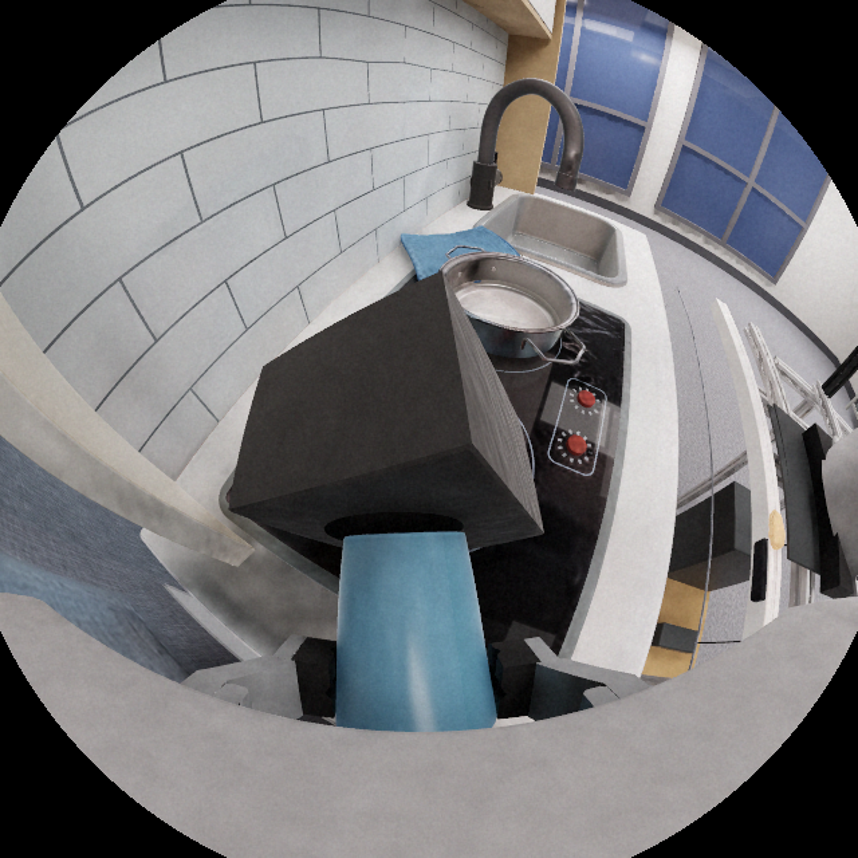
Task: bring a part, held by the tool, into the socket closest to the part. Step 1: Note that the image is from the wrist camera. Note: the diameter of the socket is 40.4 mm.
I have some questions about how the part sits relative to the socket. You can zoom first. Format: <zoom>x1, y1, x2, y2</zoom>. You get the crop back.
<zoom>180, 410, 590, 820</zoom>
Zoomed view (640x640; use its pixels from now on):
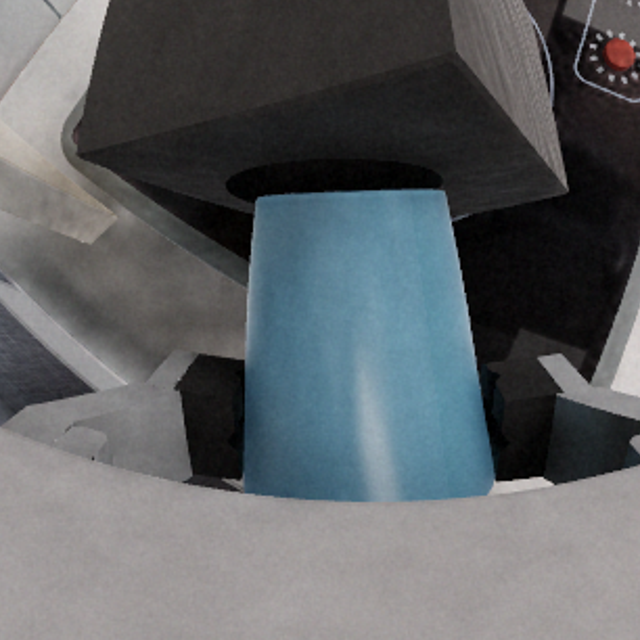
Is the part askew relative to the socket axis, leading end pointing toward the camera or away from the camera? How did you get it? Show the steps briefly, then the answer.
If it were straight, the part would be seen about 77° from end-on
It's seen about 87° from end-on
Its rear end leans 87 - 77 = 10° away from the camera, so its leading end points toward the camera
=> Toward
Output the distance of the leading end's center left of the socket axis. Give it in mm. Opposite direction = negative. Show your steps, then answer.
Leading end at [350, 197], socket at [334, 190]
Gap along the axis ≈ 3.4 mm
Pushed straight in, it lands at [349, 178]
Its miss has a component of 16.0 px right
Scale that way ≈ 5.6 px/mm
Offset = 16.0 / 5.6 = 2.9 mm
=> -2.9
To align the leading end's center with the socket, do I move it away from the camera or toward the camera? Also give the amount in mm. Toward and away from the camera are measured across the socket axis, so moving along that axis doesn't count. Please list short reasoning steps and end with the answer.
Leading end at [350, 197], socket at [334, 190]
Gap along the axis ≈ 3.4 mm
Pushed straight in, it lands at [349, 178]
Its miss has a component of 12.3 px toward the camera
Scale that way ≈ 1.39 px/mm
Offset = 12.3 / 1.39 = 8.8 mm
=> 8.8 mm away
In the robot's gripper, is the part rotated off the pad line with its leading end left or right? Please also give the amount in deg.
4° left
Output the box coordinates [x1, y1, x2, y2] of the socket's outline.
[225, 158, 442, 212]
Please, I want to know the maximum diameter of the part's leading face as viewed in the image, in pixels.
191
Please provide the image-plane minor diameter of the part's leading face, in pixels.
12
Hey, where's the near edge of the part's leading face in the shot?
[352, 190]
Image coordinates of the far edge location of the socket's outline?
[336, 212]
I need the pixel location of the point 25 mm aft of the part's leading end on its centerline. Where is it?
[358, 341]
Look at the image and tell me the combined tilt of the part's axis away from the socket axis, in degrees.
10
